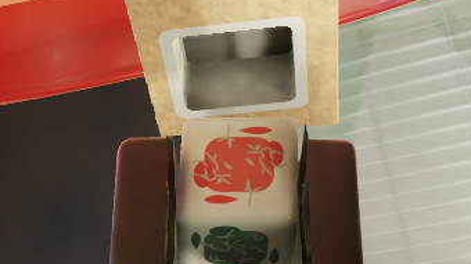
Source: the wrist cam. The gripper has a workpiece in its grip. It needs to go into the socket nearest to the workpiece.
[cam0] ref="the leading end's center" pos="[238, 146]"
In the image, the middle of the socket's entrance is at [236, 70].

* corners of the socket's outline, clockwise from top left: [170, 35], [292, 25], [297, 103], [186, 111]
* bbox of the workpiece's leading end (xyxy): [182, 111, 297, 178]
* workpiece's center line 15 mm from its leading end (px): [238, 241]
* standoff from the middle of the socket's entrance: 10 mm
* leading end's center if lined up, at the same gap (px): [238, 123]
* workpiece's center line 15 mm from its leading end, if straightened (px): [241, 240]
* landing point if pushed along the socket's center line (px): [237, 94]
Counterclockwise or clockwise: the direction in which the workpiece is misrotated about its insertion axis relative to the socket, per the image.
clockwise
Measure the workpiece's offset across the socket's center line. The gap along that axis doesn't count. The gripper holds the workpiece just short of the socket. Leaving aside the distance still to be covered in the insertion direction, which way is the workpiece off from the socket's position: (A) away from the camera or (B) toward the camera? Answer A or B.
A
